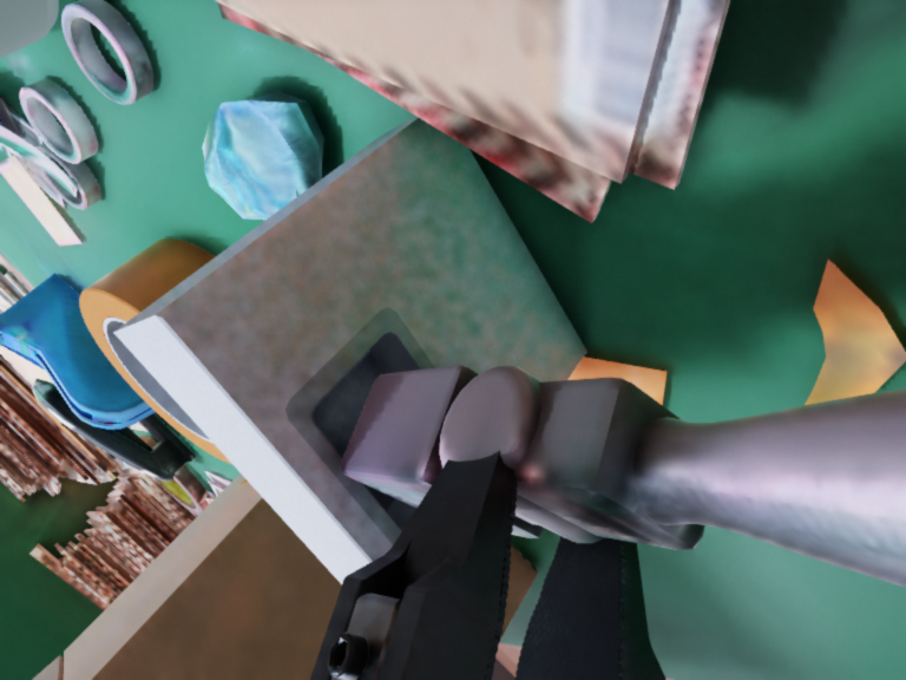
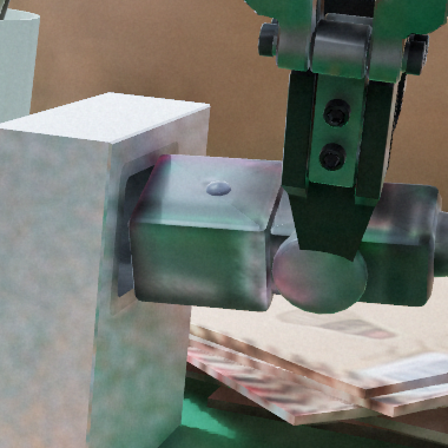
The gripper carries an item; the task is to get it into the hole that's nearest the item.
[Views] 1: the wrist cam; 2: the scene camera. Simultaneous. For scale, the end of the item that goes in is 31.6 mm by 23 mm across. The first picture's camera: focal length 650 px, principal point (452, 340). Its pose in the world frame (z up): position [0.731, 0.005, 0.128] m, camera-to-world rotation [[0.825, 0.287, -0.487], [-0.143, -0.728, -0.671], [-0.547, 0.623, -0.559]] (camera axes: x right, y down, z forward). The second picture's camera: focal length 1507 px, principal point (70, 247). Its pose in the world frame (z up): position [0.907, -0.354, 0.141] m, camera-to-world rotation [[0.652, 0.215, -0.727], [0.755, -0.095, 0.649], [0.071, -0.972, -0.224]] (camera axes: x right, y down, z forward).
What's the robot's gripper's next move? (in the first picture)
Swing the item's rear end 4.4 degrees further from the camera, pivoting on its leading end. Roll it 22.3 degrees clockwise, as seen from its rear end. Move the item 0.0038 m toward the top of the picture and 0.0027 m nearer to the camera. Then guide it straight in.
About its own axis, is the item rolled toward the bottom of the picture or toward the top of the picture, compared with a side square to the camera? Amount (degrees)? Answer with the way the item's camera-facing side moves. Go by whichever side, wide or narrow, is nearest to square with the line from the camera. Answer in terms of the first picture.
20.1 degrees up
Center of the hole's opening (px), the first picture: (398, 431)
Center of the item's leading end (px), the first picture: (411, 448)
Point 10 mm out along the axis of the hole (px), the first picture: (426, 431)
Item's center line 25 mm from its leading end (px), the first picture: (481, 453)
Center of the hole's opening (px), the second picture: (146, 225)
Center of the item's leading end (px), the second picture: (145, 225)
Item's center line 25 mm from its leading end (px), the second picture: (250, 233)
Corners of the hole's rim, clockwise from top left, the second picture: (126, 177), (173, 156), (163, 267), (116, 299)
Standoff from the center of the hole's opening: 0.0013 m
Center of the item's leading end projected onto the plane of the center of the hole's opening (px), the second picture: (140, 225)
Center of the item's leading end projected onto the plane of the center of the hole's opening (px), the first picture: (407, 448)
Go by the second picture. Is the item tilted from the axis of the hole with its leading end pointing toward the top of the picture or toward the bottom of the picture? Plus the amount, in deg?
3.8 degrees down
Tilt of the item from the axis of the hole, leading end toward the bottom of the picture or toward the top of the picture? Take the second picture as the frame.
Down
